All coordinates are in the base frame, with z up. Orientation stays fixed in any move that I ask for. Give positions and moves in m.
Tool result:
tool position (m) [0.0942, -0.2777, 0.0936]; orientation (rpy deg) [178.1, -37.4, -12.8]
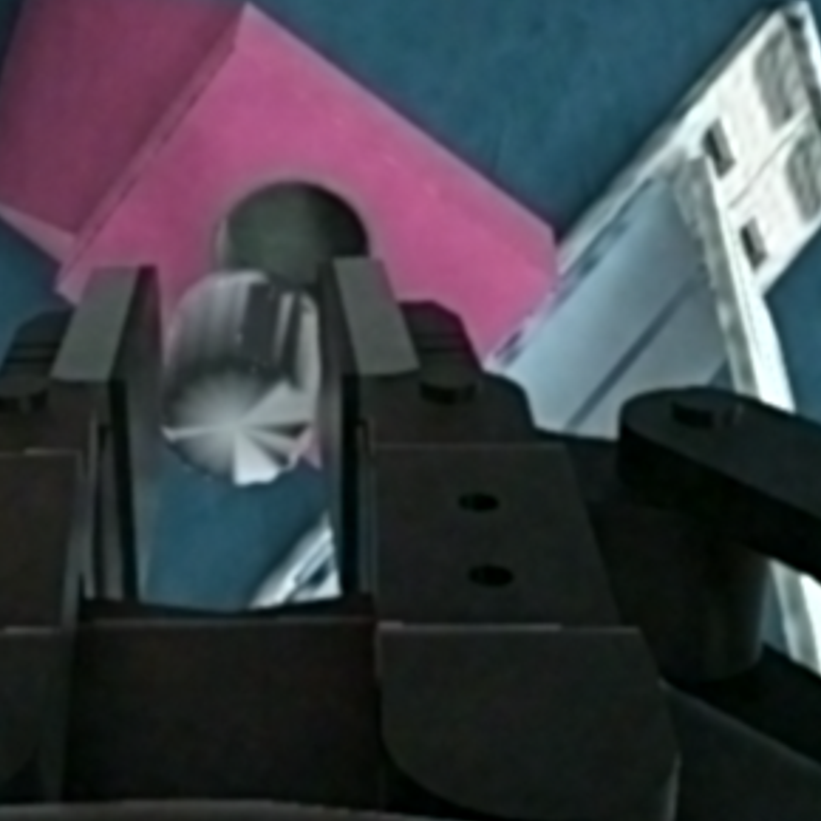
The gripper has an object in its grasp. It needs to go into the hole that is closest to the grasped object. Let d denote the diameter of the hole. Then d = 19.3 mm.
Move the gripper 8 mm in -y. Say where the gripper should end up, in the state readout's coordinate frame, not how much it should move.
[0.0942, -0.2857, 0.0936]
